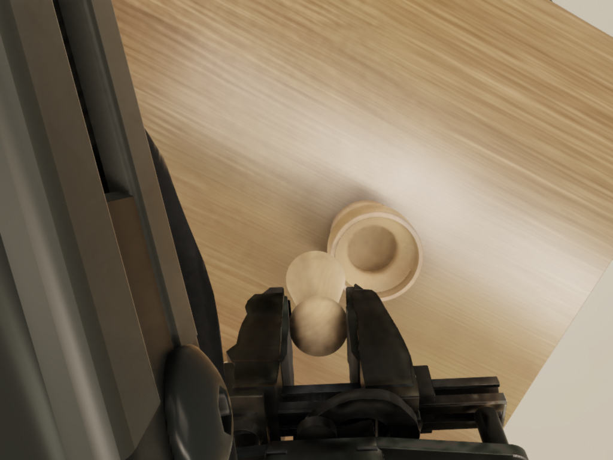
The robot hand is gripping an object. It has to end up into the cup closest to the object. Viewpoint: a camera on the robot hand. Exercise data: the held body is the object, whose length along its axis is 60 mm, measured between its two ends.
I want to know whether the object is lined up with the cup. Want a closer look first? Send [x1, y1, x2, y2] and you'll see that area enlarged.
[160, 20, 530, 390]
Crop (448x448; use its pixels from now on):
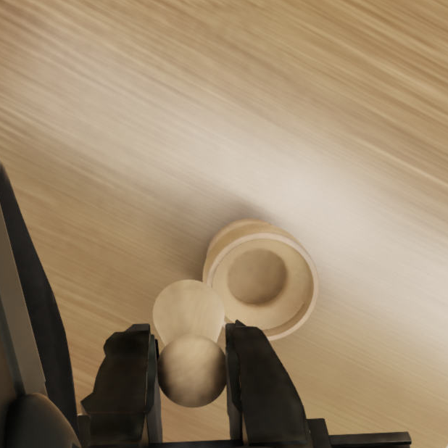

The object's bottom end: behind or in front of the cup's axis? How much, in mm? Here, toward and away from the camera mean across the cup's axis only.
in front, 12 mm

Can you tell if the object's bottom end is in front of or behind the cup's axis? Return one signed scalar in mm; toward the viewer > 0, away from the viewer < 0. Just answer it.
12

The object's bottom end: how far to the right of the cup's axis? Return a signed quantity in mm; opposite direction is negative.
-30

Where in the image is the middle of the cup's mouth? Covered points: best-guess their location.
(262, 288)

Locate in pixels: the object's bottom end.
(188, 313)

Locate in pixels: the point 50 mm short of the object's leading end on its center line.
(192, 371)

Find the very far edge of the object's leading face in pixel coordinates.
(197, 346)

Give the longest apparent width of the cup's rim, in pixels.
102 px

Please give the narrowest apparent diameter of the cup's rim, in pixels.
97 px

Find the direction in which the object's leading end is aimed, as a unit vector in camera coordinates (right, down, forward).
[-0.01, -0.23, 0.97]

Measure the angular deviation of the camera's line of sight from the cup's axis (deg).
16.7 degrees

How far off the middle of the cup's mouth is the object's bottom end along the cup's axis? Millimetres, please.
48 mm

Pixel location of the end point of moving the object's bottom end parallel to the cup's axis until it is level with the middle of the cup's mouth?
(186, 279)
